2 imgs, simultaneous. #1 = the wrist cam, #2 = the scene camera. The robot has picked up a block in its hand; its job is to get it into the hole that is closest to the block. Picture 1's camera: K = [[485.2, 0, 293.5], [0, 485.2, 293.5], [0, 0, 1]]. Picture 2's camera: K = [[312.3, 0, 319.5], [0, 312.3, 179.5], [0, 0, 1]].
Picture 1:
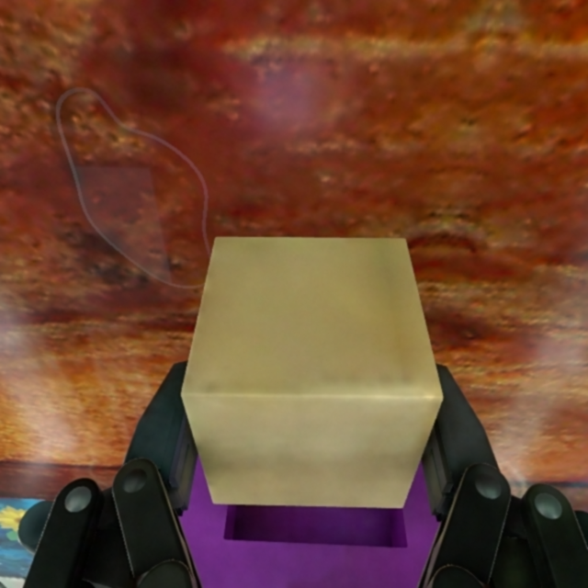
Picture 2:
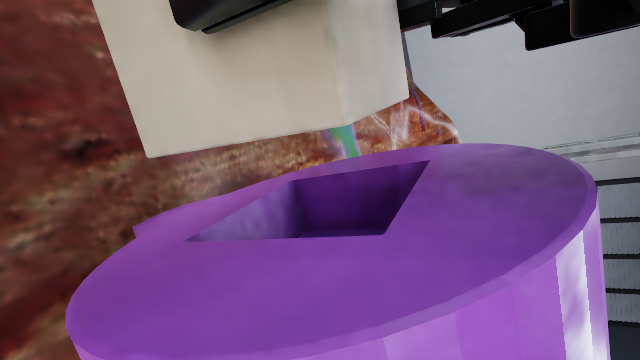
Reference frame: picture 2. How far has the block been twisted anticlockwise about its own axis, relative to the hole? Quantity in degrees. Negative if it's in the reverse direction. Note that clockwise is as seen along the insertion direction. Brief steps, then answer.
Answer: Across its leading end, its midline runs from (223, 138) to (388, 107)
Matched to the hole, that would run from (224, 138) to (388, 107)
So it's rolled about 1° anticlockwise
=> 1
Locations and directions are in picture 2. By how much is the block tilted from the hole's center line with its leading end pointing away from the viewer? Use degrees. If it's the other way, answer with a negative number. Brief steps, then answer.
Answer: If it were straight, the block would be seen about 89° from end-on
It's seen about 87° from end-on
Its back end leans 89 - 87 = 2° toward the viewer, so its leading end points away from the viewer
=> 2
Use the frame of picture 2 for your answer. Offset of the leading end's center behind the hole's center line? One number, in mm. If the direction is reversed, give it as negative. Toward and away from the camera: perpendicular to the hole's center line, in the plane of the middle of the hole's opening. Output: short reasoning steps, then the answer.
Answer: Picture 2: leading end at (294, 125), hole at (319, 196)
Picture 1: leading end at (307, 423), hole at (315, 460)
Let g be the gap along the axis, d the offset away from picture 2's camera, and s the offset to the right in picture 2
s ≈ -2.0 mm
In picture 2 it looks 23.1 mm out along the axis: 0.97 g + 0.25 d = 23.1
In picture 1 it looks -3.9 mm across the axis (right is positive): 0.81 d + 0.59 s = -3.9
Solving: g = 24.7 mm, d = -3.4 mm
=> -3.4
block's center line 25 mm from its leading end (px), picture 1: (308, 381)
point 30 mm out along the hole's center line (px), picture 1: (318, 414)
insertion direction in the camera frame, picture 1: [-0.02, 0.76, 0.66]
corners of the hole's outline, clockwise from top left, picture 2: (181, 242), (292, 180), (430, 159), (383, 235)
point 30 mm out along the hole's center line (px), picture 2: (295, 106)
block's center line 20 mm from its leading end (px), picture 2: (278, 57)
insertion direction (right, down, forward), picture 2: [0.25, 0.95, 0.20]
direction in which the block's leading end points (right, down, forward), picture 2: [0.21, 0.95, 0.24]
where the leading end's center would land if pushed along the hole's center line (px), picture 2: (314, 200)
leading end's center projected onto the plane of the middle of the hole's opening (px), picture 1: (305, 459)
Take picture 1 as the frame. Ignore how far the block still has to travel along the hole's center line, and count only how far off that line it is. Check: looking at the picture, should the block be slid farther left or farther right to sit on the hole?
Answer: Farther right
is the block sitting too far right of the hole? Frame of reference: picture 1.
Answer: no
